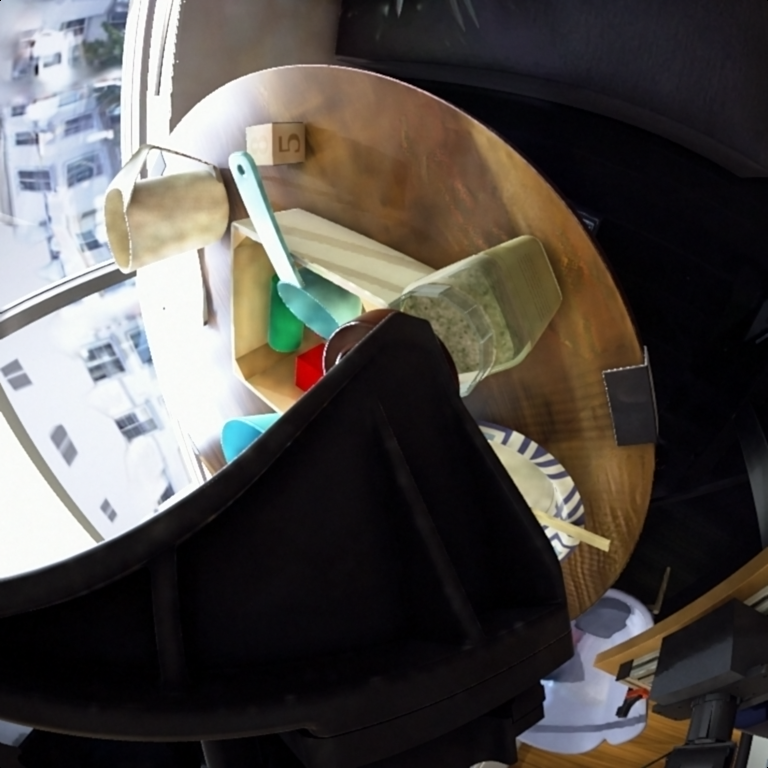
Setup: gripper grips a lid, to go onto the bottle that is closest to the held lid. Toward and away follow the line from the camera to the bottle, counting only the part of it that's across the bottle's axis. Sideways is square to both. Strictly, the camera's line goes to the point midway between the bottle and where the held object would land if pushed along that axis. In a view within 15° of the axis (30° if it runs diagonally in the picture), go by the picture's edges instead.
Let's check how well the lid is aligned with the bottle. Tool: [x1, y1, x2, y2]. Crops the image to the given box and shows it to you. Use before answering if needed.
[280, 220, 550, 490]
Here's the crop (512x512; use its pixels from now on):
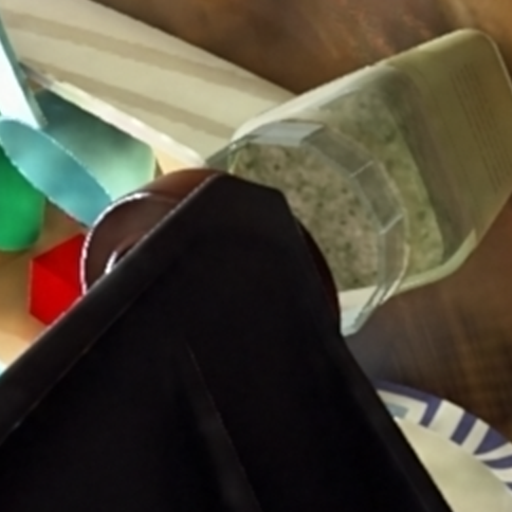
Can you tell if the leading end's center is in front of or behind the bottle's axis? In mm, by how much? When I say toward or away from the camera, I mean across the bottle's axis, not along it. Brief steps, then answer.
Leading end at (223, 292), bottle at (280, 244)
Gap along the axis ≈ 8.0 mm
Pushed straight on, it lands at (247, 273)
Its miss has a component of 44.0 px away from the viewer
Scale that way ≈ 4.44 px/mm
Offset = 44.0 / 4.44 = 9.9 mm
So: 9.9 mm behind
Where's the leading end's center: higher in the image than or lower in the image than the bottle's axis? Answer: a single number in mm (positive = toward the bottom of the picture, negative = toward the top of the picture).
0.4
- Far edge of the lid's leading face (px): (157, 342)
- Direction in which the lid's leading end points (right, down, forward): [0.58, -0.45, 0.68]
